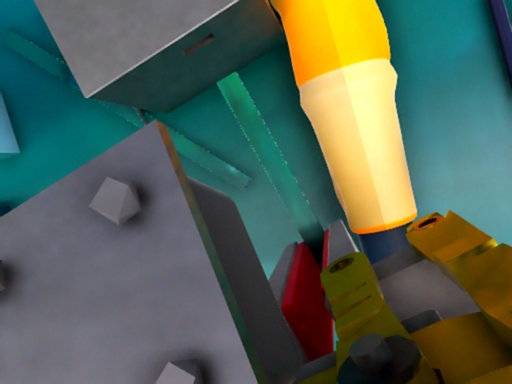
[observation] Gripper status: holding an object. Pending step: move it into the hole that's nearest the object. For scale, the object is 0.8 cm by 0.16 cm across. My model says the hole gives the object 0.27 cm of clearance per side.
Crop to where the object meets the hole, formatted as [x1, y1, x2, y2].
[110, 0, 300, 190]
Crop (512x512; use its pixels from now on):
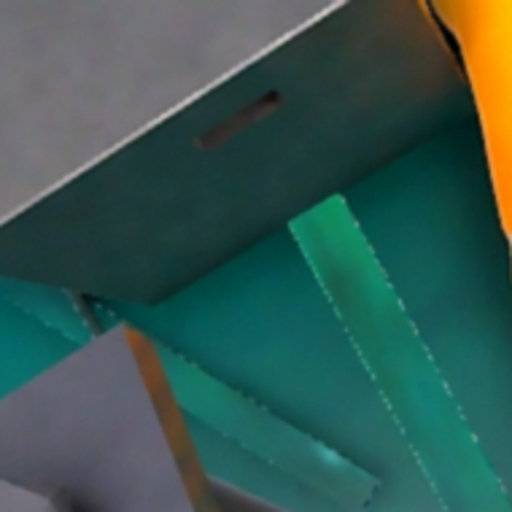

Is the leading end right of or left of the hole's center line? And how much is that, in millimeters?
right, 3.3 mm

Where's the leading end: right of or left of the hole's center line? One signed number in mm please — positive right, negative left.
+3.3

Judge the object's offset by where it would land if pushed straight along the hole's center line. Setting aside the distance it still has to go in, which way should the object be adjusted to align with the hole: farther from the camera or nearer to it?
Farther

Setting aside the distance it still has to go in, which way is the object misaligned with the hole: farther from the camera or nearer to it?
Nearer

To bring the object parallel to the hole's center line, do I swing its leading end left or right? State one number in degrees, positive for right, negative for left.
+1

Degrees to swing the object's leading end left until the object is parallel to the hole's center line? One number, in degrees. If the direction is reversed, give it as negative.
-1
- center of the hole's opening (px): (239, 121)
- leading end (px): (313, 208)
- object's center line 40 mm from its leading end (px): (458, 471)
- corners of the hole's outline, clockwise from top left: (189, 142), (273, 89), (288, 101), (207, 152)
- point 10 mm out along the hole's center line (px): (274, 186)
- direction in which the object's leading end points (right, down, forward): [-0.48, -0.88, 0.02]
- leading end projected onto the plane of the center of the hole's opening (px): (258, 104)
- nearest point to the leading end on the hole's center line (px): (294, 223)
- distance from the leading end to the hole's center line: 4.0 mm
